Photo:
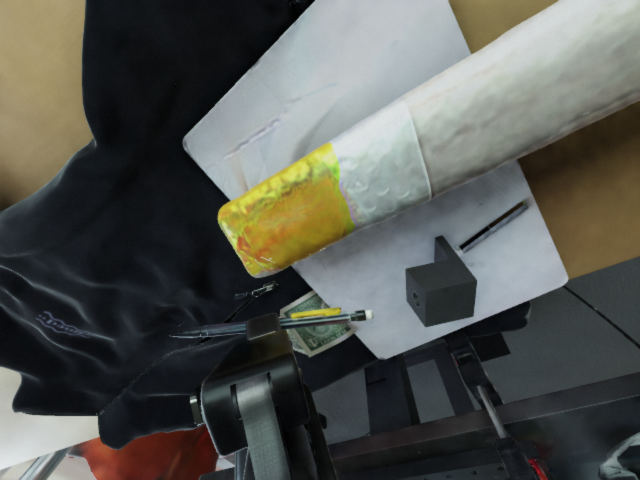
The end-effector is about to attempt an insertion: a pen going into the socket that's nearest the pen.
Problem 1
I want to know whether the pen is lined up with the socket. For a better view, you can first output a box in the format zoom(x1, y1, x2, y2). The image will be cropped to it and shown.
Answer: zoom(300, 230, 440, 370)
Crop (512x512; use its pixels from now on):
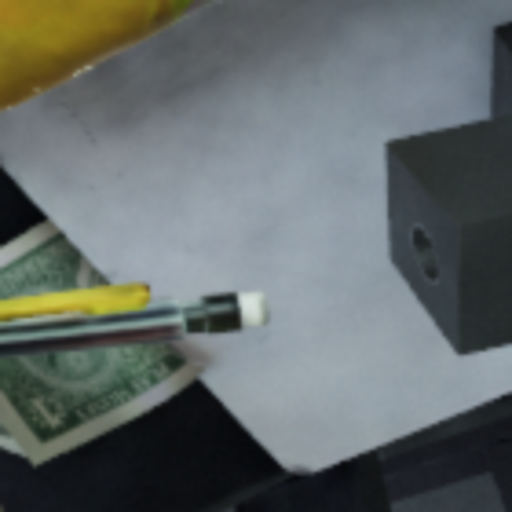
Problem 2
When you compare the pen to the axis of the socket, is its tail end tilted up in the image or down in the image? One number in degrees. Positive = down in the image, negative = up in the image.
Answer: -6
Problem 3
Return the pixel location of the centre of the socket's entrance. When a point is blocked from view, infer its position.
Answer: (425, 253)
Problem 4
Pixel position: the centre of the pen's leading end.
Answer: (266, 308)
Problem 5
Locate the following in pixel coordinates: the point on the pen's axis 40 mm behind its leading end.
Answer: (60, 330)
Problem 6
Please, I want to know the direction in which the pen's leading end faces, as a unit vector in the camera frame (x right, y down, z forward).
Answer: [0.99, -0.12, -0.03]
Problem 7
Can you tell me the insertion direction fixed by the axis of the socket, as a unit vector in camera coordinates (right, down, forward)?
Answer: [0.98, -0.21, 0.03]
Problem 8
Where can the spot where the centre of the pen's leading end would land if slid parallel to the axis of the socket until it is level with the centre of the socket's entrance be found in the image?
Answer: (424, 272)
